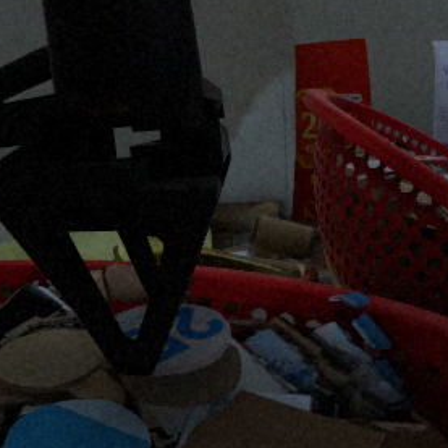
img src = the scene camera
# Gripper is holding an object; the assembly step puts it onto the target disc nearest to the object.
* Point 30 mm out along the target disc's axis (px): (178,302)
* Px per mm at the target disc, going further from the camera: 1.2
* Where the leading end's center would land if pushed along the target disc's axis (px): (165,362)
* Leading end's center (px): (164,338)

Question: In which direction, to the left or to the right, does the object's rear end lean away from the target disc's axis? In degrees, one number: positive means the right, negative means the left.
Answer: 1

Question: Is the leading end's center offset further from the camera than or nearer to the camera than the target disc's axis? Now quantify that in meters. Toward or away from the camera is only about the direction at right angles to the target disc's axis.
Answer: Further, 0.001 m
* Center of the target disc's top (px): (180,362)

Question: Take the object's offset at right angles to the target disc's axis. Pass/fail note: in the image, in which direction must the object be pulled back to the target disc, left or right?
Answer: Right

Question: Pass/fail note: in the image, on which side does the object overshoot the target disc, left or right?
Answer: Left
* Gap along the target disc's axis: 0.013 m
